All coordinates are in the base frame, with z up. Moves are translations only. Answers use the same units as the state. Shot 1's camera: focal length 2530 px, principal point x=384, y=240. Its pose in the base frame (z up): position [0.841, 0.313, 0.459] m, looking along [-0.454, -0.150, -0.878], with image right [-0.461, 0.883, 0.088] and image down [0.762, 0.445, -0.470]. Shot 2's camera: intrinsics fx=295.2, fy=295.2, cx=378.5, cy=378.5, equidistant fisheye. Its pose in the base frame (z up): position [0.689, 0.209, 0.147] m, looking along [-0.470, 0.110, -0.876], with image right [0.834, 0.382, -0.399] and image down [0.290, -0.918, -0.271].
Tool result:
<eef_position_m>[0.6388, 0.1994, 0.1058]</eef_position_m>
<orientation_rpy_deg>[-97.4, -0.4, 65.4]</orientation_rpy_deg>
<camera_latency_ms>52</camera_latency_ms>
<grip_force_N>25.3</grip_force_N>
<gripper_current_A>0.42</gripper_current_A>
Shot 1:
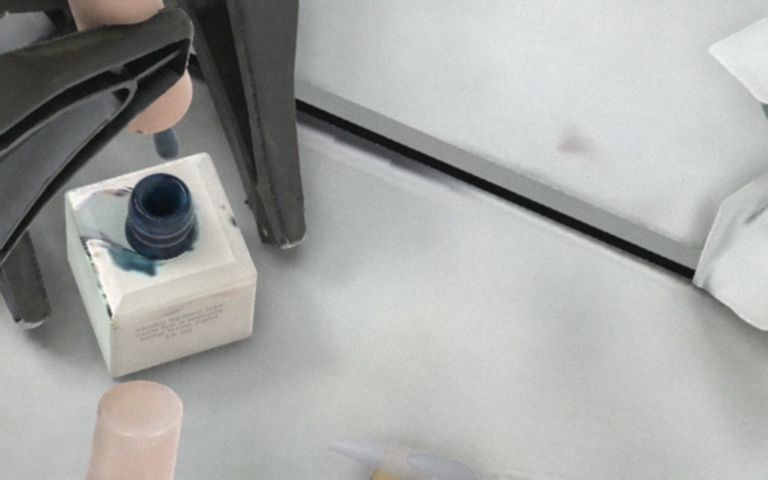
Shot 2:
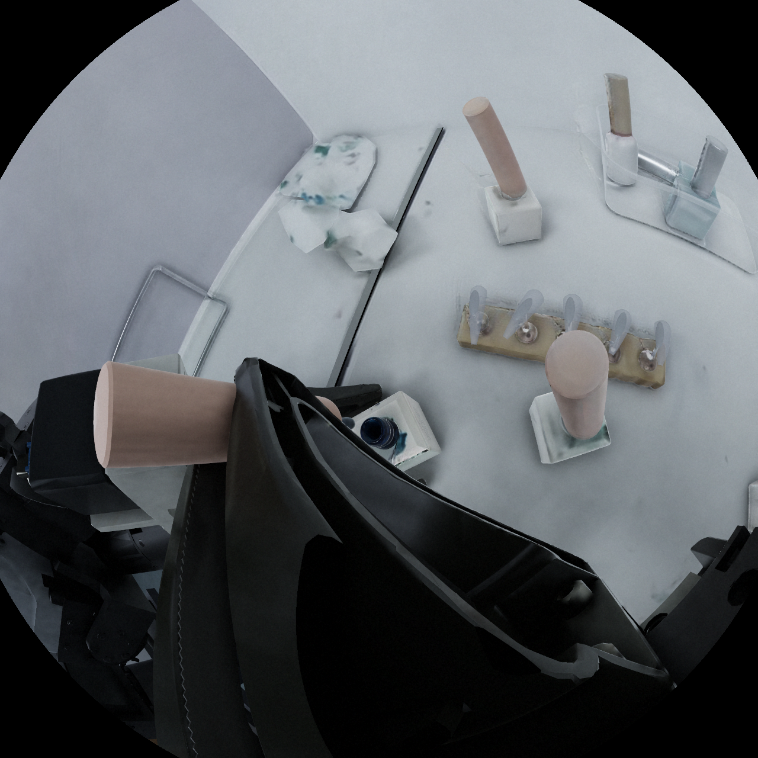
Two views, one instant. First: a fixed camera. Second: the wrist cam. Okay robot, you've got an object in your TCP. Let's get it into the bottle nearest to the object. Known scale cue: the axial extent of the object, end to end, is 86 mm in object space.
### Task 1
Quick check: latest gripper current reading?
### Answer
0.42 A
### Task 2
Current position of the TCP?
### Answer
[0.6388, 0.1994, 0.1058]
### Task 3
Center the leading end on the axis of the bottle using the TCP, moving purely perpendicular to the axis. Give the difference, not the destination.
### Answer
[0.0028, 0.0001, 0.0000]
